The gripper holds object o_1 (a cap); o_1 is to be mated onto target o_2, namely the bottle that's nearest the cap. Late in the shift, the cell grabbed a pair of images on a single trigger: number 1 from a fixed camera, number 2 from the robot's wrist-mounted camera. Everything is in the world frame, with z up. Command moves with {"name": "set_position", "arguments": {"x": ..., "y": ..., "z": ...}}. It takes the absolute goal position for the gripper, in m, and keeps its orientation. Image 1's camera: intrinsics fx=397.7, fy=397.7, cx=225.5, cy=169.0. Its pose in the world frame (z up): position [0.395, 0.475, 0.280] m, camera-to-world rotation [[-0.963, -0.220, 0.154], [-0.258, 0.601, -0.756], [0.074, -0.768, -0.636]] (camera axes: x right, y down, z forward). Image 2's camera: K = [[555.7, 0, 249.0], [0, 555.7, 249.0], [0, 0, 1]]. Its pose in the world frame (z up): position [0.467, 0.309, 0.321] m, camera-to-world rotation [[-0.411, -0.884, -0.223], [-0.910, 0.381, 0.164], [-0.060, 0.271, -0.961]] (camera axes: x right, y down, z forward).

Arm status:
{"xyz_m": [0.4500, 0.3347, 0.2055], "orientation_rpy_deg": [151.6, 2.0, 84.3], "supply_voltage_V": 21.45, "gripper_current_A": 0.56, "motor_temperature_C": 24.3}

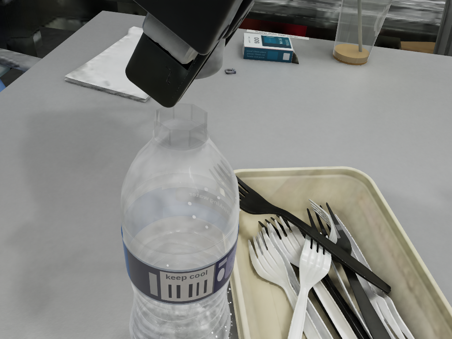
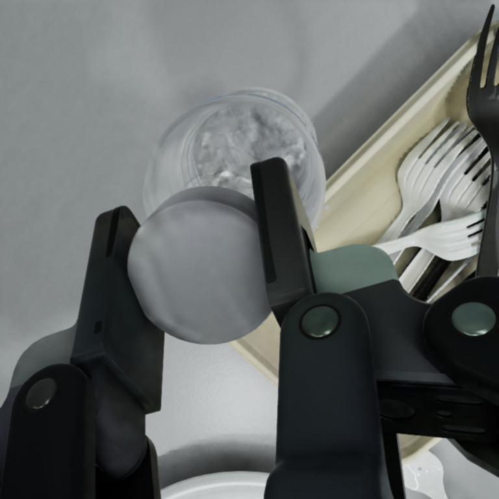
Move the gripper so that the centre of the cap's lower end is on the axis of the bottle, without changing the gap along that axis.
{"name": "set_position", "arguments": {"x": 0.4511, "y": 0.3362, "z": 0.2055}}
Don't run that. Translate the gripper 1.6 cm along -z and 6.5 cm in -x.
{"name": "set_position", "arguments": {"x": 0.3850, "y": 0.3347, "z": 0.1895}}
